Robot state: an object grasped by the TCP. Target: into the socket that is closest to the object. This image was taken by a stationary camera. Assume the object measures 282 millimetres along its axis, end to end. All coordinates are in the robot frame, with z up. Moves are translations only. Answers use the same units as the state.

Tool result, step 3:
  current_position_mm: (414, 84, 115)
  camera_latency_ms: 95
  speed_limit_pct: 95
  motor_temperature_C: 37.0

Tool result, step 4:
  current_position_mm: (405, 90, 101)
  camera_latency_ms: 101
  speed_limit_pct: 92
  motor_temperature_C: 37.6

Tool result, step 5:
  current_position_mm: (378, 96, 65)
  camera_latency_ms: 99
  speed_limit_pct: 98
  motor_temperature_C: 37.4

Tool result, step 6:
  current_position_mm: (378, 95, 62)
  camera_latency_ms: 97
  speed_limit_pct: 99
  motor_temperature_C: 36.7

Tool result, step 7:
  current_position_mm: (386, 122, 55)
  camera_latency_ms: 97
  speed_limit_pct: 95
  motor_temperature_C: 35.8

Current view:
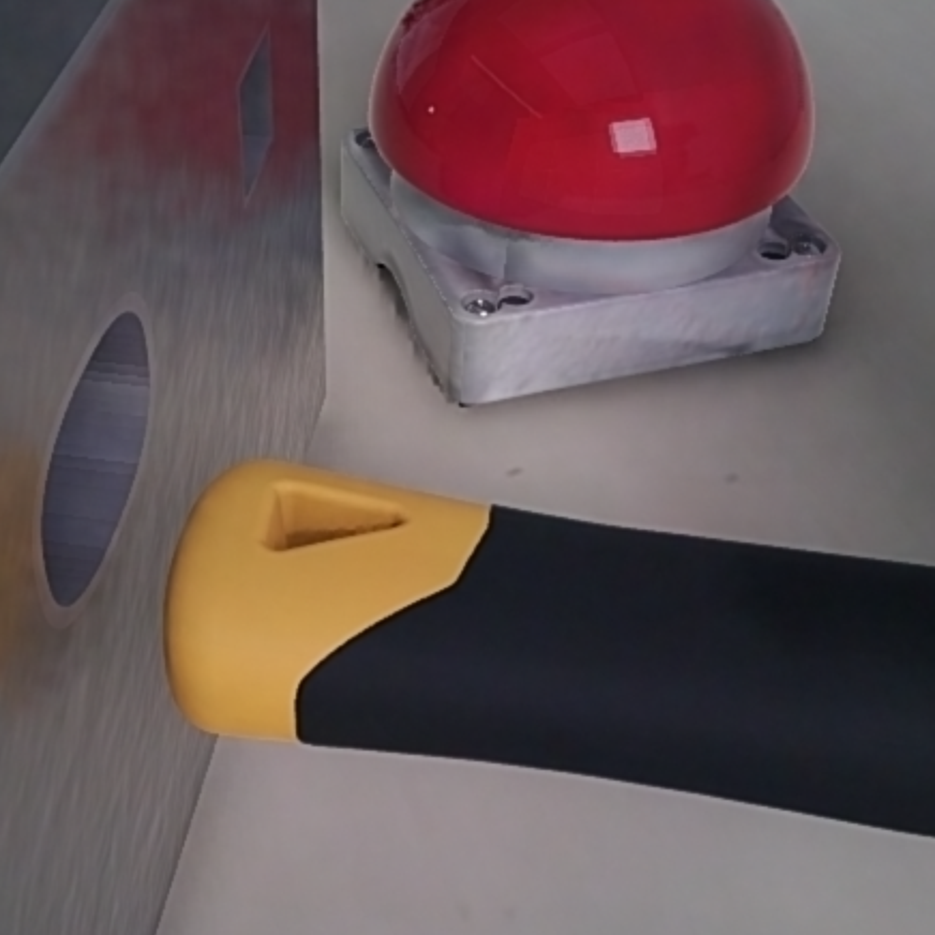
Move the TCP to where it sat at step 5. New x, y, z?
(378, 96, 65)
